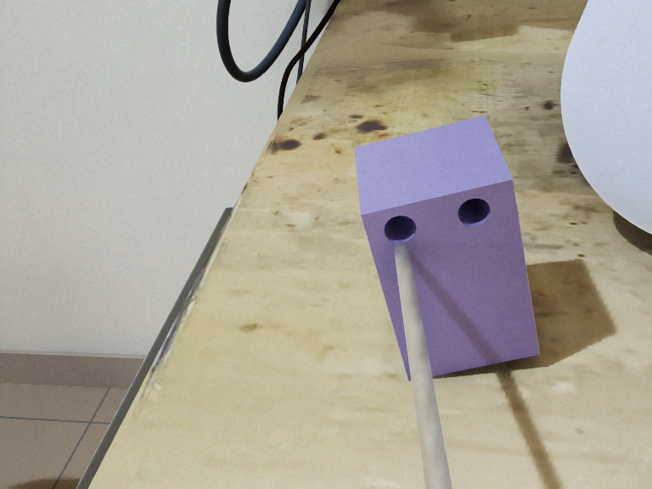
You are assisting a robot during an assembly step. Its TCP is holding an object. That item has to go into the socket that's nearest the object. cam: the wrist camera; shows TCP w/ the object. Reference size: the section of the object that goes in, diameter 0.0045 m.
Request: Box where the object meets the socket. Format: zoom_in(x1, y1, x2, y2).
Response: zoom_in(340, 200, 460, 320)
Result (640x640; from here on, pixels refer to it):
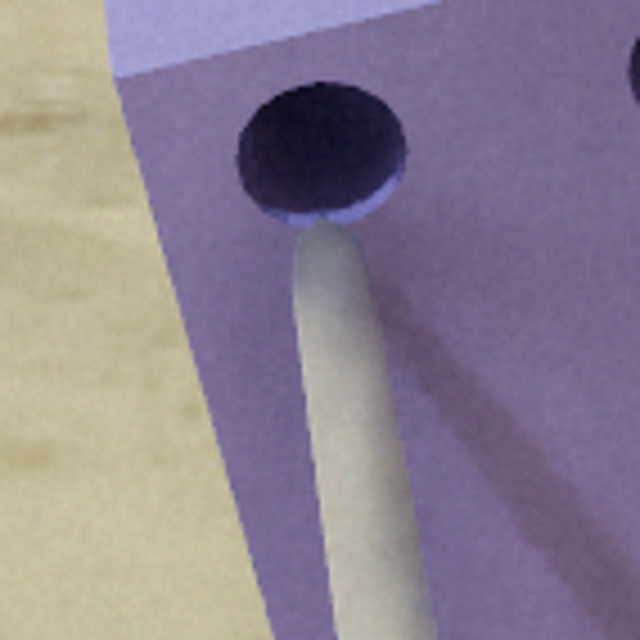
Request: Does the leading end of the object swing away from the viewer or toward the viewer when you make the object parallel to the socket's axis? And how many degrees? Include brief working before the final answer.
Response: If it were straight, the object would be seen about 34° from end-on
It's seen about 22° from end-on
Its rear end leans 34 - 22 = 12° toward the viewer, so its leading end points away from the viewer
=> 12° toward
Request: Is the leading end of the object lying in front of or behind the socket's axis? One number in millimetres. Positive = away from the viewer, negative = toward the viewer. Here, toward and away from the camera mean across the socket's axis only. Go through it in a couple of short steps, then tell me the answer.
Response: Leading end at (323, 227), socket at (321, 155)
Gap along the axis ≈ 0.3 mm
Pushed straight in, it lands at (323, 224)
Its miss has a component of 68.5 px away from the viewer
Scale that way ≈ 14.77 px/mm
Offset = 68.5 / 14.77 = 4.6 mm
=> 4.6
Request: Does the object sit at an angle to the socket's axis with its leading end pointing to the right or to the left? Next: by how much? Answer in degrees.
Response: 0°
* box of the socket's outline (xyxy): [235, 81, 408, 228]
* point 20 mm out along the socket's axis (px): (356, 362)
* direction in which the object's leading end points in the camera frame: [0.03, -0.37, 0.93]
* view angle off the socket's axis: 33°
